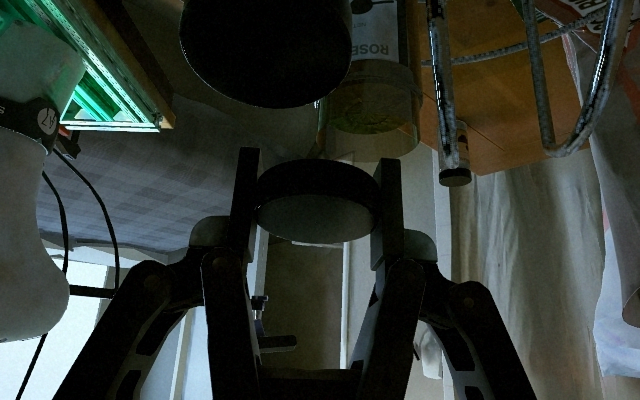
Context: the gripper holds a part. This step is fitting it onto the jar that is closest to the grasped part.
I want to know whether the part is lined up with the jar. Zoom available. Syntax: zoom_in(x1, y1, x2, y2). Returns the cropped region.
zoom_in(160, 0, 490, 330)
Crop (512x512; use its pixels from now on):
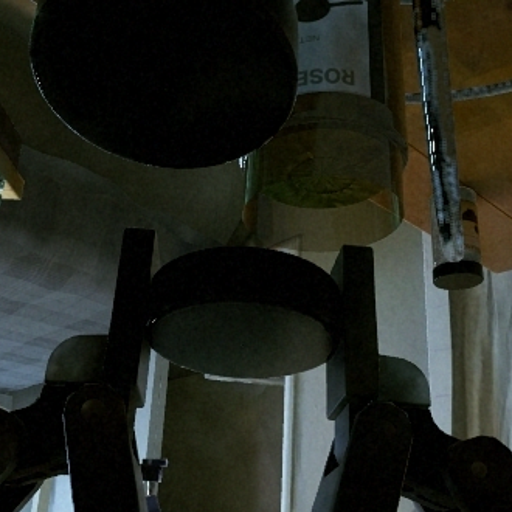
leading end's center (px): (244, 297)
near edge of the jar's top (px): (327, 129)
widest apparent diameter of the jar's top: 147 px
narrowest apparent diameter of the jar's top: 79 px
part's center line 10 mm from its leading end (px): (242, 335)
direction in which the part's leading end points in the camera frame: [0.04, -0.89, 0.46]
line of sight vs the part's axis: 62°
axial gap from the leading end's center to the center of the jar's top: 34.6 mm
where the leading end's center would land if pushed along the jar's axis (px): (251, 170)
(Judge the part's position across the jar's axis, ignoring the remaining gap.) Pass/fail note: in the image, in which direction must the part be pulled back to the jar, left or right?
Right
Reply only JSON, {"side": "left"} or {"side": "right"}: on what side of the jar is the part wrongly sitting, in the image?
{"side": "left"}
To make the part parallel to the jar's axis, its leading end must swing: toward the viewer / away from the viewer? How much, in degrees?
toward, 8°
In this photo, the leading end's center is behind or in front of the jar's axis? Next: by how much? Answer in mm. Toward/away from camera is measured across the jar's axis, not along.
in front, 1.0 mm
